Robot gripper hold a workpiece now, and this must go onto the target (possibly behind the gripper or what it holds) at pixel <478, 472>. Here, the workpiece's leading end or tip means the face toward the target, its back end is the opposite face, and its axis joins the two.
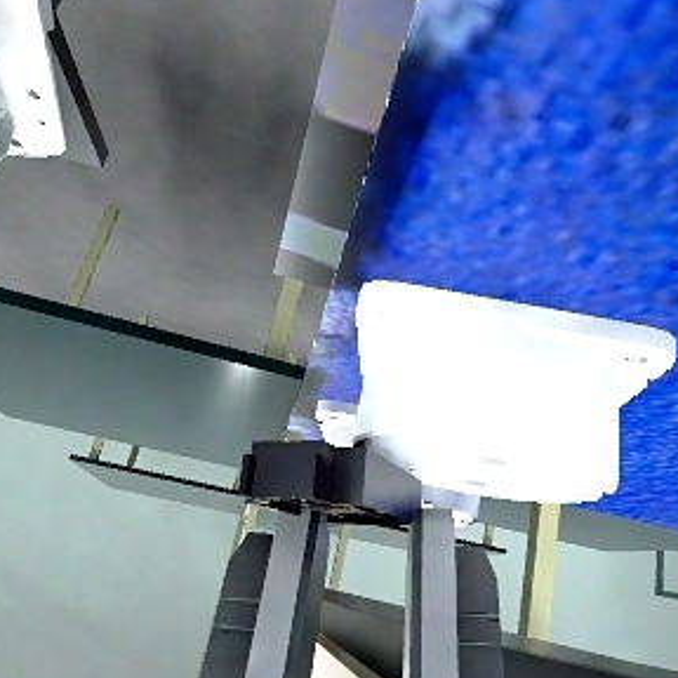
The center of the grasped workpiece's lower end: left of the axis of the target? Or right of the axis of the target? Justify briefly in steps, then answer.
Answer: Leading end at (340, 464), target at (478, 472)
Gap along the axis ≈ 3.2 mm
Pushed straight on, it lands at (345, 444)
Its miss has a component of 136.0 px left
Scale that way ≈ 6.42 px/mm
Offset = 136.0 / 6.42 = 21.2 mm
Answer: left
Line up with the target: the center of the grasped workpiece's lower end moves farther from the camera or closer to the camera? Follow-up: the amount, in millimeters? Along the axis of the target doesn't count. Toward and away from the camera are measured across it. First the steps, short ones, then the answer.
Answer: Leading end at (340, 464), target at (478, 472)
Gap along the axis ≈ 3.2 mm
Pushed straight on, it lands at (345, 444)
Its miss has a component of 3.5 px closer to the camera
Scale that way ≈ 1.31 px/mm
Offset = 3.5 / 1.31 = 2.7 mm
Answer: 2.7 mm farther
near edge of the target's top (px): (500, 443)
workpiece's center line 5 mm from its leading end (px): (337, 497)
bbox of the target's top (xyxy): [350, 433, 617, 503]
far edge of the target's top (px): (463, 492)
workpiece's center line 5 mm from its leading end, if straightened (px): (333, 497)
